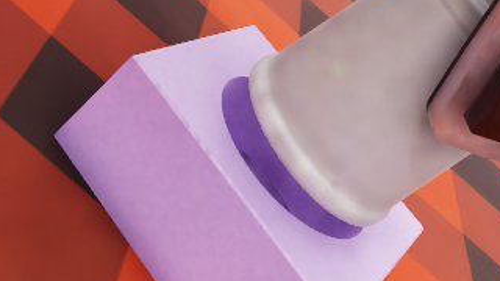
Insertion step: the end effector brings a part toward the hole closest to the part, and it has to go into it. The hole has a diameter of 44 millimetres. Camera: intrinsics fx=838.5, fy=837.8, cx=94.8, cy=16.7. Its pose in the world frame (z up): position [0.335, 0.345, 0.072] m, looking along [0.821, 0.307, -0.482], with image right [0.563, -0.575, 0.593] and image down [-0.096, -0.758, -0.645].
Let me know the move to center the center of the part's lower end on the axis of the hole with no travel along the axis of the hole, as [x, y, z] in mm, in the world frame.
[0.0, 0.6, 0.0]
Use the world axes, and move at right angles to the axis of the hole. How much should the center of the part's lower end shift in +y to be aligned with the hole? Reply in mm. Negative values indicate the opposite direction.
0.6
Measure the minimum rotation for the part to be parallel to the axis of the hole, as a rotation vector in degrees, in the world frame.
[-4, -2, 0]
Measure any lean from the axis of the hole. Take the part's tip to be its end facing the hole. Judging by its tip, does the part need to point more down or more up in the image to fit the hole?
down
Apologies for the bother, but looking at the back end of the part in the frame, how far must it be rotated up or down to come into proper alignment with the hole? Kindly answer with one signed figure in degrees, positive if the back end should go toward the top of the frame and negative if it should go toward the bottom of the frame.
+4°
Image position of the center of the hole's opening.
[294, 153]
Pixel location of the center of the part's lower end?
[313, 141]
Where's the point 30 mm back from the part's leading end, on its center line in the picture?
[425, 65]
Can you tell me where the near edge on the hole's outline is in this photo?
[258, 181]
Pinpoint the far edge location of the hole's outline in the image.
[324, 129]
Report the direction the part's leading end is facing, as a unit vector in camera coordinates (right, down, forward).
[-0.65, 0.59, 0.47]
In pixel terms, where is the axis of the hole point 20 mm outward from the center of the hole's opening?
[359, 100]
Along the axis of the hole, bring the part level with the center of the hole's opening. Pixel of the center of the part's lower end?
[296, 155]
